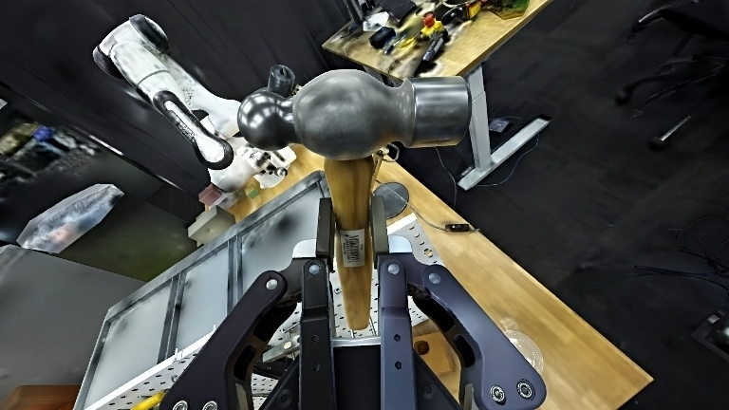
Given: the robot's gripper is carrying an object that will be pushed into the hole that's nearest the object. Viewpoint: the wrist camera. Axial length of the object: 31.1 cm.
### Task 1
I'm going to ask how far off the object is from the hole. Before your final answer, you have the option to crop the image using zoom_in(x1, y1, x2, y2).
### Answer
zoom_in(250, 190, 460, 400)
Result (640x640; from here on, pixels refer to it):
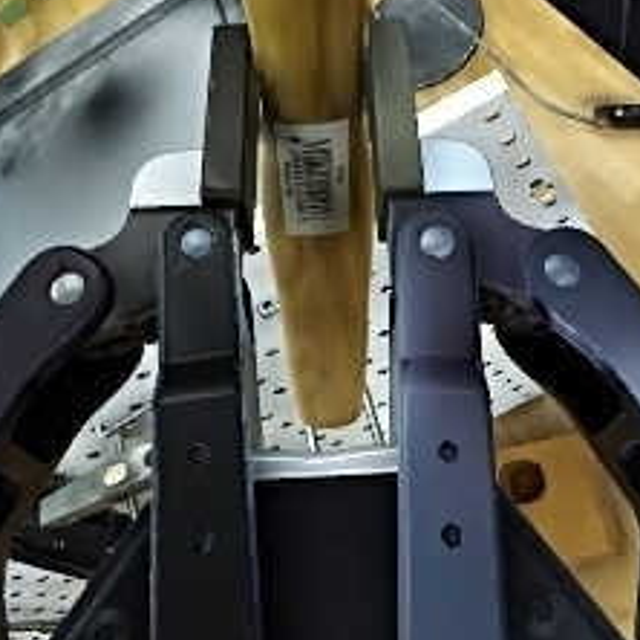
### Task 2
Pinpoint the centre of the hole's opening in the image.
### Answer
(521, 481)
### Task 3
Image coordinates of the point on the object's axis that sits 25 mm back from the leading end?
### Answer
(329, 384)
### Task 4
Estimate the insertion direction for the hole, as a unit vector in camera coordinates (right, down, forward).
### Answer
[0.43, 0.52, 0.74]
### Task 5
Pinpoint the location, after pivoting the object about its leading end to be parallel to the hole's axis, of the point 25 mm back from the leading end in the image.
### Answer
(302, 390)
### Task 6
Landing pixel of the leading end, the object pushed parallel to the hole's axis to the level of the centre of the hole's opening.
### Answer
(528, 481)
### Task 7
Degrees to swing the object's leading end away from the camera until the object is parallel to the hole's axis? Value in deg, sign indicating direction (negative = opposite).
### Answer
-22.9
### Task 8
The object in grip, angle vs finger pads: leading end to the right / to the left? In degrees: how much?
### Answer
right, 0.5 degrees
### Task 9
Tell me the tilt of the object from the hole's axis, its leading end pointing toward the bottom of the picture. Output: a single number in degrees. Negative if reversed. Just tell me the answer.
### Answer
13.0
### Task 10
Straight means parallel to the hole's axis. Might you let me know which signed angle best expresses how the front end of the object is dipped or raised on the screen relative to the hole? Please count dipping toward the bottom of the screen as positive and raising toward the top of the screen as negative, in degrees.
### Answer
+13.0°
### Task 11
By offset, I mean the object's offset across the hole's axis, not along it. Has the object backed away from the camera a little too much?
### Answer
No
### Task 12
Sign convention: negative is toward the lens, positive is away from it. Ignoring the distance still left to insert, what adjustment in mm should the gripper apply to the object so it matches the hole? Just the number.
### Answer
5.1
